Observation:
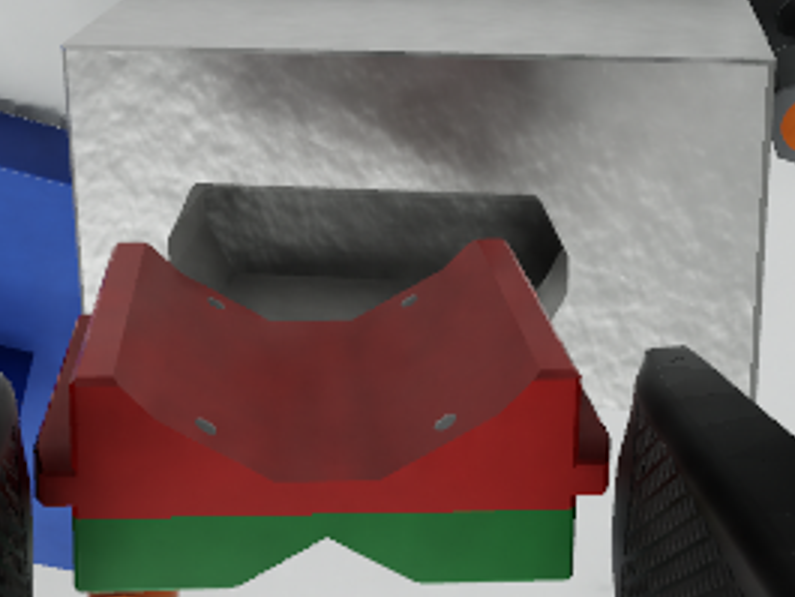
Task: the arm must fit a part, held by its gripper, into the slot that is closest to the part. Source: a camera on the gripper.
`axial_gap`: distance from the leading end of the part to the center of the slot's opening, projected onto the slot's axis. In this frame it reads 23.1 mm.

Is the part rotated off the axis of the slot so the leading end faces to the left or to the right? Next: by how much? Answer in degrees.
left, 10°
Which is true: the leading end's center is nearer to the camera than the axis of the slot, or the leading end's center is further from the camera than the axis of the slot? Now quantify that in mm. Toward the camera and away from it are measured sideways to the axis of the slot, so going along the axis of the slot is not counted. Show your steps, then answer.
Leading end at (311, 323), slot at (364, 265)
Gap along the axis ≈ 23.1 mm
Pushed straight in, it lands at (346, 239)
Its miss has a component of 17.9 px nearer to the camera
Scale that way ≈ 7.41 px/mm
Offset = 17.9 / 7.41 = 2.4 mm
Answer: nearer, 2.4 mm
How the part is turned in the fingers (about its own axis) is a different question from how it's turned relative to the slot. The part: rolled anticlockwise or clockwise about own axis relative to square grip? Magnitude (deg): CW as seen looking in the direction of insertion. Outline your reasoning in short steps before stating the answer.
Across its leading end, its midline runs from (86, 326) to (531, 320)
Square in the fingers, that would run from (86, 330) to (531, 316)
So it's rolled about 1° clockwise
Answer: clockwise, 1°
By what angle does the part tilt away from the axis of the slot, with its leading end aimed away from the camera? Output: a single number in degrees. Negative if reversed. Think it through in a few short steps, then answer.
Leading end at (311, 323)
30 mm back along its center line: (324, 451)
If it were straight, that would be at (247, 477)
The difference has a component of 47.5 px nearer to the camera
At about 9.98 px/mm, that's 47.5 / 9.98 = 4.8 mm
Its rear end leans asin(4.8 / 30) = 9° that way, so its leading end points further from the camera
Answer: 9
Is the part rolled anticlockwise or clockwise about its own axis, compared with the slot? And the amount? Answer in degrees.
clockwise, 2°
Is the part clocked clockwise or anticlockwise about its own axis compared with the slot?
clockwise
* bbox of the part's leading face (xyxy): [86, 237, 531, 409]
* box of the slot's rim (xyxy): [169, 183, 568, 347]
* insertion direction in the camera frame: [0.16, -0.25, 0.95]
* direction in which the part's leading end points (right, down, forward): [-0.07, -0.17, 0.98]
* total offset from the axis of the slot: 4.0 mm
